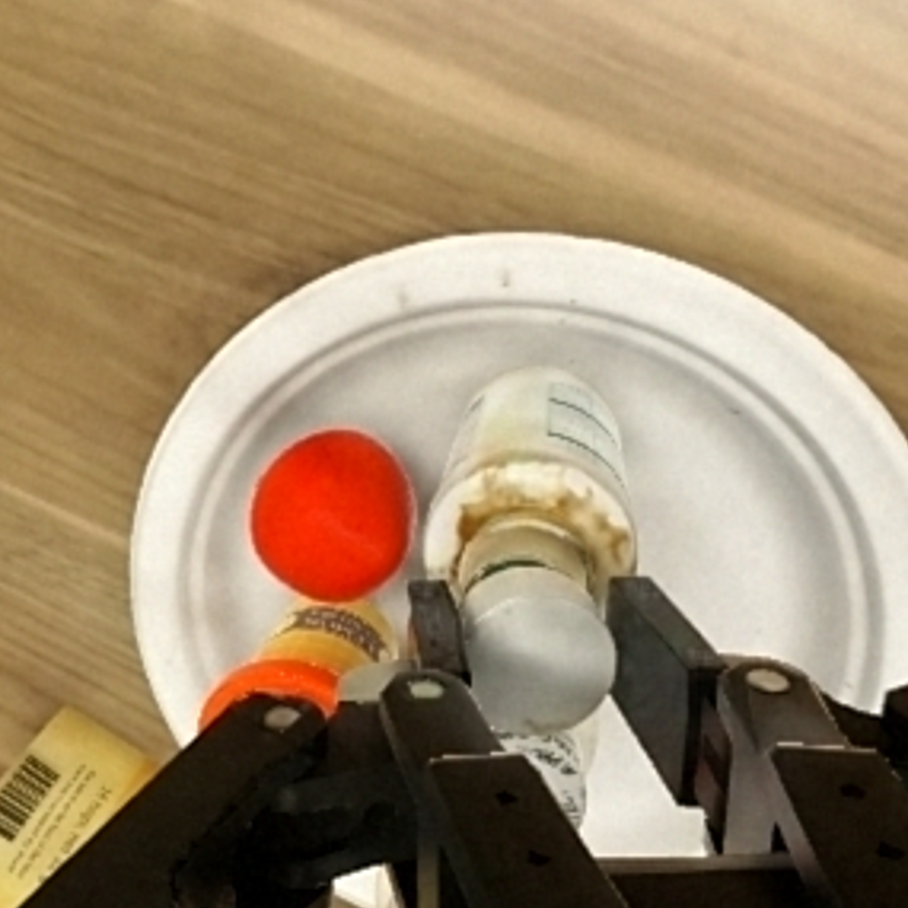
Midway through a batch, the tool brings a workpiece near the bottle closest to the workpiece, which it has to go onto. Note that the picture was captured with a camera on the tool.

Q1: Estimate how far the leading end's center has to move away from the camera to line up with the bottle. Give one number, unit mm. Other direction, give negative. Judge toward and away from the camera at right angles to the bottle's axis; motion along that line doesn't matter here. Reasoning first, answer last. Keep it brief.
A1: Leading end at (524, 637), bottle at (522, 607)
Gap along the axis ≈ 5.4 mm
Pushed straight on, it lands at (525, 622)
Its miss has a component of 14.1 px farther from the camera
Scale that way ≈ 4.87 px/mm
Offset = 14.1 / 4.87 = 2.9 mm
=> -2.9
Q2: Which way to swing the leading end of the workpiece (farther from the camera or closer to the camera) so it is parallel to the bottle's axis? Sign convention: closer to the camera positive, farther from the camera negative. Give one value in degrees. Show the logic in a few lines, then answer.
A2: Leading end at (524, 637)
10 mm back along its center line: (536, 664)
If it were straight, that would be at (520, 669)
The difference has a component of 5.4 px closer to the camera
At about 5.17 px/mm, that's 5.4 / 5.17 = 1.0 mm
Its back end leans asin(1.0 / 10) = 6° that way, so its leading end points farther from the camera
=> 6
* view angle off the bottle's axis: 29°
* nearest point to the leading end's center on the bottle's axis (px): (521, 622)
